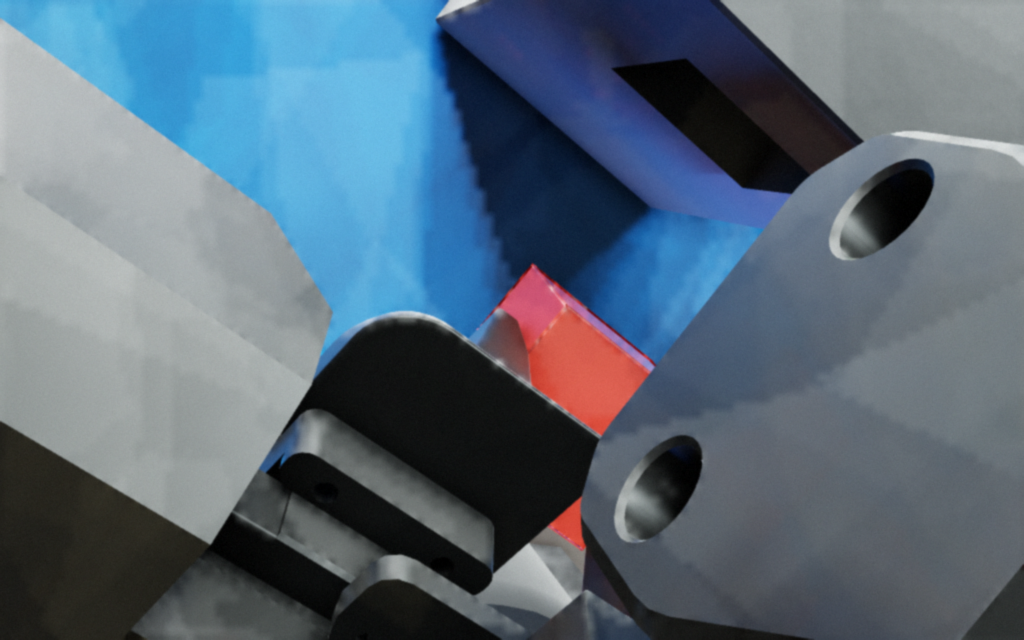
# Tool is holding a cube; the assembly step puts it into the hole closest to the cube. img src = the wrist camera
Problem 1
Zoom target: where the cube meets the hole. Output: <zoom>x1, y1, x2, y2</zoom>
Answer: <zoom>414, 10, 1024, 620</zoom>
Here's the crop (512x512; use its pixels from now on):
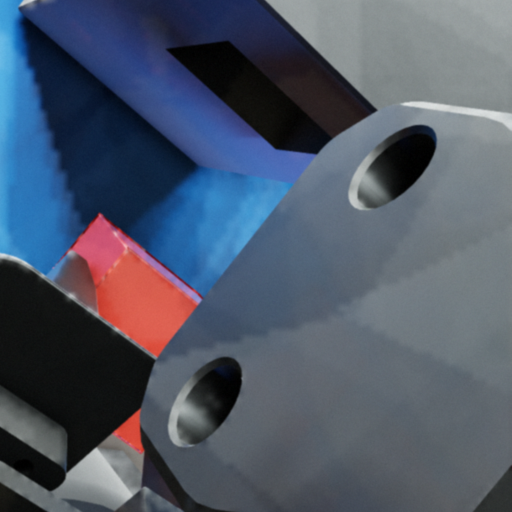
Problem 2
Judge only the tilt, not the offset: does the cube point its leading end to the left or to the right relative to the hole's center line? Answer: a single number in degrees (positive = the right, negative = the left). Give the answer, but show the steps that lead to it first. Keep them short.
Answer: Leading end at [167, 273]
10 mm back along its center line: [135, 310]
If it were straight, that would be at [138, 312]
The difference has a component of 3.1 px to the left
At about 4.98 px/mm, that's 3.1 / 4.98 = 0.6 mm
Its tail end leans asin(0.6 / 10) = 3° that way, so its leading end points to the right
Answer: 3
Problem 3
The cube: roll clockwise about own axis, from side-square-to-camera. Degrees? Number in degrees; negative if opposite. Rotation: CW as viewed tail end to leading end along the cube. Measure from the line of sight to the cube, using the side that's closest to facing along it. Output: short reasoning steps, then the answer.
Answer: Across its leading end, its midline runs from [112, 228] to [220, 315]
Square to the camera, that would run from [111, 224] to [225, 321]
So it's rolled about 23° clockwise
Answer: 23
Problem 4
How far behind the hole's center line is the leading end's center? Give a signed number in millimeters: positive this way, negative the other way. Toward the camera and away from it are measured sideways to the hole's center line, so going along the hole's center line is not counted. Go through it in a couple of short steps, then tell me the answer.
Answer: Leading end at [167, 273], hole at [254, 101]
Gap along the axis ≈ 32.5 mm
Pushed straight in, it lands at [264, 144]
Its miss has a component of 29.3 px away from the viewer
Scale that way ≈ 1.39 px/mm
Offset = 29.3 / 1.39 = 21.1 mm
Answer: 21.1
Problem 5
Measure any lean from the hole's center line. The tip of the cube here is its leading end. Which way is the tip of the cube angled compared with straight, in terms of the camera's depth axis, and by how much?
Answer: Toward the camera, 7°
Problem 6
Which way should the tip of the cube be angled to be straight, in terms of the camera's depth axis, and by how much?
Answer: Away from the camera, 7°
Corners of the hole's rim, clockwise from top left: [164, 48], [228, 40], [354, 159], [275, 149]
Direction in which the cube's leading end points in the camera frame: [0.64, -0.76, -0.11]
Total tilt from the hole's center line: 8°
